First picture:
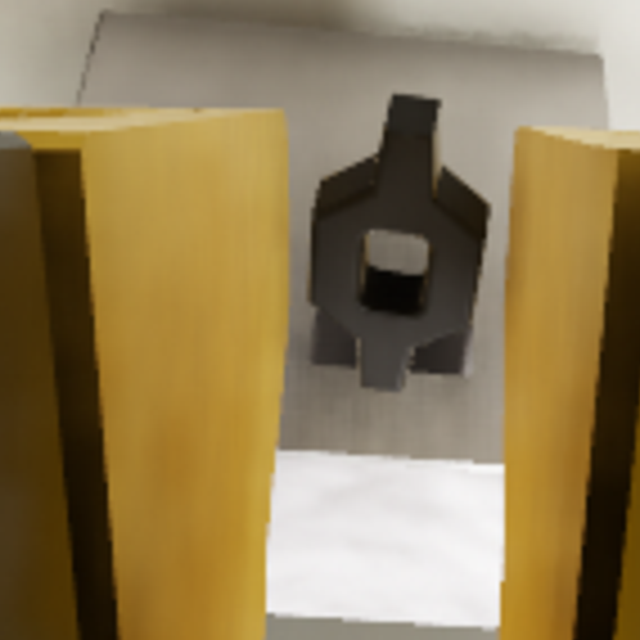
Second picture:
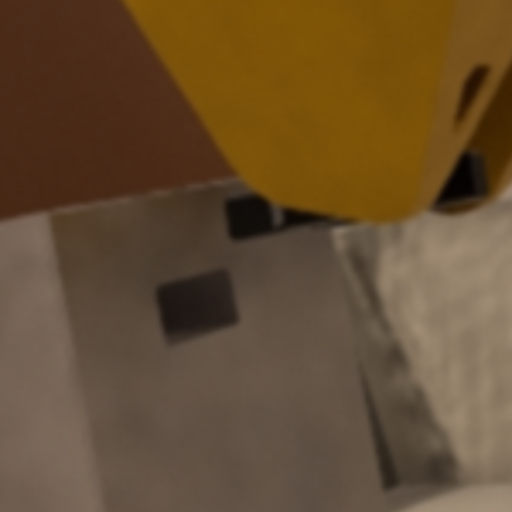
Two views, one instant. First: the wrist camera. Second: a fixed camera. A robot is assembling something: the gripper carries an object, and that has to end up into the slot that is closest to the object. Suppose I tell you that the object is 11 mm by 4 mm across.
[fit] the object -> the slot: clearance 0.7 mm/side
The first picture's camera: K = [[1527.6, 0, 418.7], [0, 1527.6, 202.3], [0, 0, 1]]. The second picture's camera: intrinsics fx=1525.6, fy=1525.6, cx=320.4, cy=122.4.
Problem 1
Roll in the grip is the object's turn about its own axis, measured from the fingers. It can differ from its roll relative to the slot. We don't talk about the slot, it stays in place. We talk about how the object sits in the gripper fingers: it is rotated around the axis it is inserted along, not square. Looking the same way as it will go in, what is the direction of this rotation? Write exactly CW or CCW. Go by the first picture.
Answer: CW
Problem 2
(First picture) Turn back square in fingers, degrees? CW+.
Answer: -6°
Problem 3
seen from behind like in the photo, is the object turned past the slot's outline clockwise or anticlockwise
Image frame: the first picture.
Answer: clockwise
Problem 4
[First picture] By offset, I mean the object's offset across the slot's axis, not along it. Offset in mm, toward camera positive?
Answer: 7.1 mm
